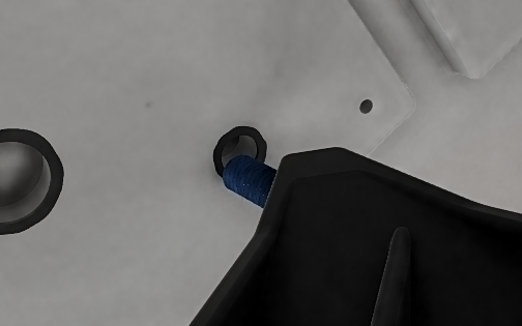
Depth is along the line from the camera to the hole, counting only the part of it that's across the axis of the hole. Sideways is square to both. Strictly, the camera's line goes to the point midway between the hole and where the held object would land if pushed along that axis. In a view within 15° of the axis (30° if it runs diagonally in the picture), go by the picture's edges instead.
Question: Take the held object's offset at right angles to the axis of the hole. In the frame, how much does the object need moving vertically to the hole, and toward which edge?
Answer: 3 mm, toward the top edge
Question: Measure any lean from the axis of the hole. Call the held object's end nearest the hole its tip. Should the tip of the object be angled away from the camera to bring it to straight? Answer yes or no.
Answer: yes
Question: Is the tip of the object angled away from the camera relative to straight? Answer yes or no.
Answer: no
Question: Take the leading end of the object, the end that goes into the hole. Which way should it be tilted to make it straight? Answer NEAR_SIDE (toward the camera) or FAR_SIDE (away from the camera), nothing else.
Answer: FAR_SIDE
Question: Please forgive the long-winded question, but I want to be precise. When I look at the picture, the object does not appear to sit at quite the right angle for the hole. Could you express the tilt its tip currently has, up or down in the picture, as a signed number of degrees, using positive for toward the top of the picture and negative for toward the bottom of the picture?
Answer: -10°
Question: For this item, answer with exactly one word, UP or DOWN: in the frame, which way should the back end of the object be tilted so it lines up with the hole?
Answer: DOWN
